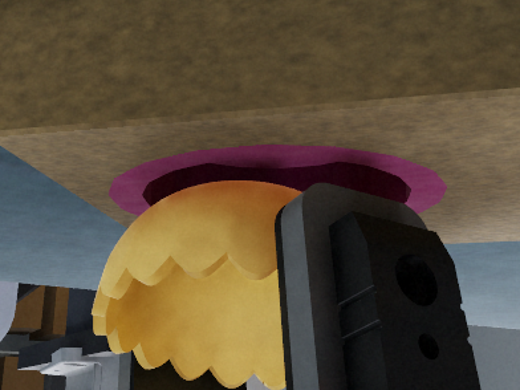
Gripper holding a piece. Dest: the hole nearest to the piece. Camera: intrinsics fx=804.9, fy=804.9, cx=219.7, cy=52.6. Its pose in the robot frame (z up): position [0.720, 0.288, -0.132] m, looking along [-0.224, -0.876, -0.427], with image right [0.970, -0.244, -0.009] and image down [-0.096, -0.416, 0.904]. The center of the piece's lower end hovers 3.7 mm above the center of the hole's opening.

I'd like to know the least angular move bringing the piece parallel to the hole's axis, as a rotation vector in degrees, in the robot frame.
[16, 0, 0]

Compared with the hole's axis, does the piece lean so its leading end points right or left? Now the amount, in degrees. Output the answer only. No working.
right, 3°

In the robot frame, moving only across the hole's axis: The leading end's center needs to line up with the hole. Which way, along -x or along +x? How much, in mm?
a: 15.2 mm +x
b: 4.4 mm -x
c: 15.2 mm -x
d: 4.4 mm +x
d

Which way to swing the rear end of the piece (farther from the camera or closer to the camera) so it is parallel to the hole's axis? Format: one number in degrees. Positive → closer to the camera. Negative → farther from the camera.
-15

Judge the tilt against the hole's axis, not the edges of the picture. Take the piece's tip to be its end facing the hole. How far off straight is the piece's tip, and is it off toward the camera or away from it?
15°, away from the camera

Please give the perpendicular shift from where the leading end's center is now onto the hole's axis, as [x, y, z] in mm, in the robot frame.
[4.4, -1.2, 0.0]

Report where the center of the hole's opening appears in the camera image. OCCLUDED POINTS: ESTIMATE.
(275, 198)

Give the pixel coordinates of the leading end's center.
(248, 219)

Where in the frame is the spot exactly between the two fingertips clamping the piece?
(257, 298)

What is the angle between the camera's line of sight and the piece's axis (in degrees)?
61°

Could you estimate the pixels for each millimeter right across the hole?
5.9

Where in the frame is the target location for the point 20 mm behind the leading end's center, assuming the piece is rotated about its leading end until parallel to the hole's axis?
(249, 344)

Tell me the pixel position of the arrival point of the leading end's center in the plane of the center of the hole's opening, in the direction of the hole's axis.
(248, 197)
